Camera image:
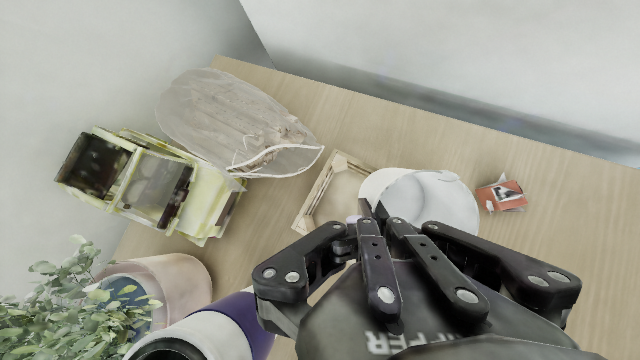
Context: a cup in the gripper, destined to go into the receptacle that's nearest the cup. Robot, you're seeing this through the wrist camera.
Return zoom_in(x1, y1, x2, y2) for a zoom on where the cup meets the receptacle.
zoom_in(190, 10, 540, 360)
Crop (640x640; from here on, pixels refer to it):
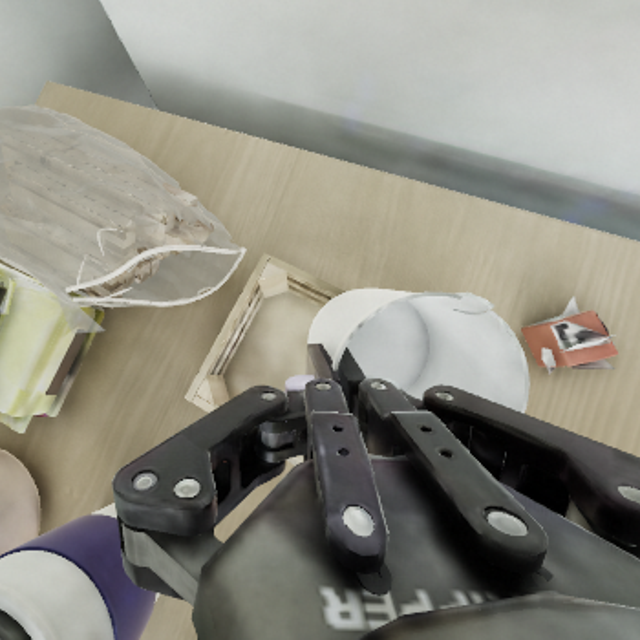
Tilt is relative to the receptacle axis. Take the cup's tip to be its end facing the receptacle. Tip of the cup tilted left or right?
Left
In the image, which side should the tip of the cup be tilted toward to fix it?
Right
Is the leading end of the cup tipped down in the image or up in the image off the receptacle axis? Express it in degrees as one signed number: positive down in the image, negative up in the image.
-17.8
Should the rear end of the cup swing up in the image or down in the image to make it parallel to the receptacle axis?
Up
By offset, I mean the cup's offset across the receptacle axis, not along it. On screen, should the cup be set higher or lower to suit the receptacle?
lower
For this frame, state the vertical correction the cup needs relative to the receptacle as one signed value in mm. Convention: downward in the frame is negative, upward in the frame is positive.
-23 mm
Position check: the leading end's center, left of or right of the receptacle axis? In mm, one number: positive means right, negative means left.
16
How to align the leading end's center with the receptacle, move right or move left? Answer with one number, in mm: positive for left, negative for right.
16
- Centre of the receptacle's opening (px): [335, 383]
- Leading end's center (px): [362, 343]
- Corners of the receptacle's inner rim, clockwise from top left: [267, 261], [492, 371], [416, 529], [193, 394]
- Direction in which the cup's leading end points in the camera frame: [0.04, -0.13, 0.99]
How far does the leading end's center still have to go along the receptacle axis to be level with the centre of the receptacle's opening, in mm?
Hard to tell when looking along the axis: about 5 to 30 mm. A look from the side would help.
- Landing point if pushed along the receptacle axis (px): [359, 345]
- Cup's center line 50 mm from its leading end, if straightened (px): [381, 332]
